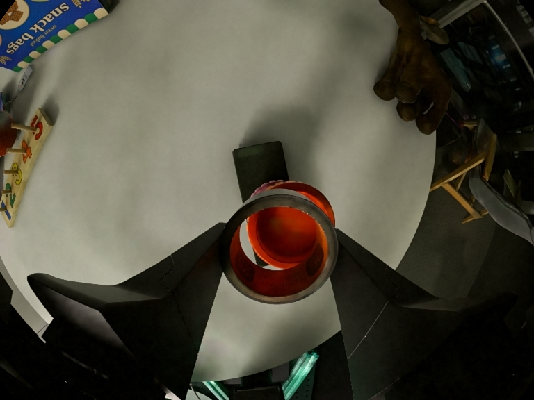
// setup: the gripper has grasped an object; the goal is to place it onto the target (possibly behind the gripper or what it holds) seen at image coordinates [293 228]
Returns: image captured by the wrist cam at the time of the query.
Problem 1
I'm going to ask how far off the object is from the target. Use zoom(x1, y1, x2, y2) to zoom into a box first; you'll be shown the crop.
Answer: zoom(140, 100, 390, 350)
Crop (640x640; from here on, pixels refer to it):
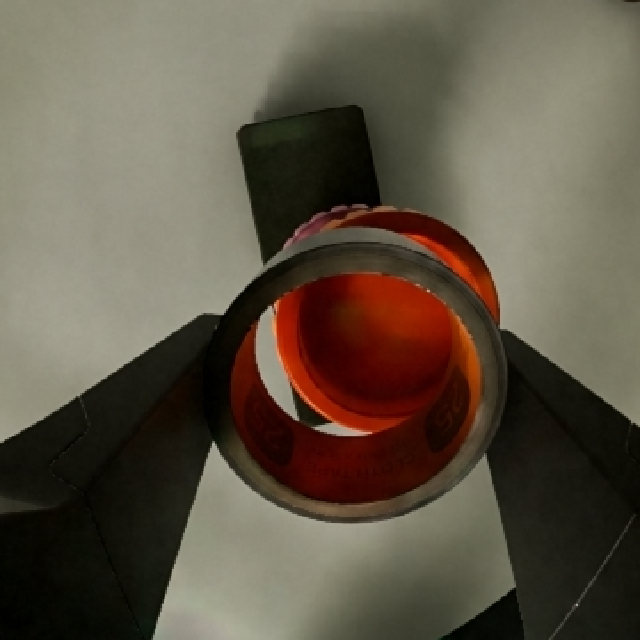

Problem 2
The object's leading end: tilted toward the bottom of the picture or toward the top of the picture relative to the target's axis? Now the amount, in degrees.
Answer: up, 2°

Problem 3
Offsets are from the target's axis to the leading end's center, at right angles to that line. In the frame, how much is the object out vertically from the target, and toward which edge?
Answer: 1 mm, toward the bottom edge

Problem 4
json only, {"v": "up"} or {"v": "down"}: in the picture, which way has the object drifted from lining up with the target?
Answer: {"v": "down"}

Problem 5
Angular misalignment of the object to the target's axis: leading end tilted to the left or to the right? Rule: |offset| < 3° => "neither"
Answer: right

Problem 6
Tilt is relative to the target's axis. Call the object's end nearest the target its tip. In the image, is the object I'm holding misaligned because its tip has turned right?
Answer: Yes
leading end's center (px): (354, 347)
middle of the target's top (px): (393, 328)
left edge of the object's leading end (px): (232, 345)
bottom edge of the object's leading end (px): (352, 455)
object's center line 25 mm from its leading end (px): (358, 396)
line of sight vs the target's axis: 19°
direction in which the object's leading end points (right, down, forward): [0.02, -0.14, 0.99]
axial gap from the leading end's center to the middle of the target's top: 12 mm
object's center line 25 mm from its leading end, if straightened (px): (379, 390)
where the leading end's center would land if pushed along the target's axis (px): (345, 332)
